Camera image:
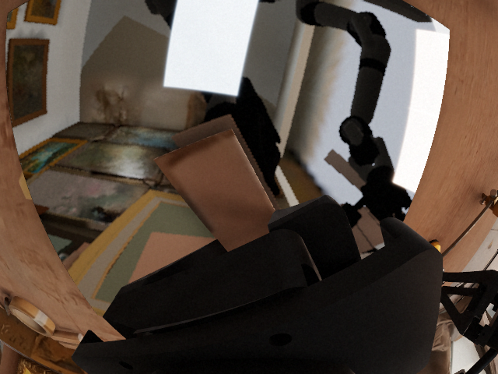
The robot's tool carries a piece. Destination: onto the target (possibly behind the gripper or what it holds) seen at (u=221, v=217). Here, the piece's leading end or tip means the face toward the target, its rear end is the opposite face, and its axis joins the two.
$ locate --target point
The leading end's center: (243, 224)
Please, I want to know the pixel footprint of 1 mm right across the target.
1.4
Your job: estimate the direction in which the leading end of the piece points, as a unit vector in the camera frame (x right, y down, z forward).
[-0.09, -0.43, 0.90]
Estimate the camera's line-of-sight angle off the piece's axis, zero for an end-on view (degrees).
35.5°
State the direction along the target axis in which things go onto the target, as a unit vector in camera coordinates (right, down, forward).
[-0.10, -0.48, 0.87]
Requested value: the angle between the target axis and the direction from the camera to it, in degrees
36.3°
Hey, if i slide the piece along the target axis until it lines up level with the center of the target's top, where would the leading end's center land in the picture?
(241, 204)
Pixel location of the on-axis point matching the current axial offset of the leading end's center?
(220, 238)
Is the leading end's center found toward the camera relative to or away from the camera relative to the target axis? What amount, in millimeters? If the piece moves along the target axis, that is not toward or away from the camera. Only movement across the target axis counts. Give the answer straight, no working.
toward, 10.1 mm
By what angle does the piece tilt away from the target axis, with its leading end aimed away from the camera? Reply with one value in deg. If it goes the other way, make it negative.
+2.9
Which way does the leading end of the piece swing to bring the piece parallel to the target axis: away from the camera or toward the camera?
toward
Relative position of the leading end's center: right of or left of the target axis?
right
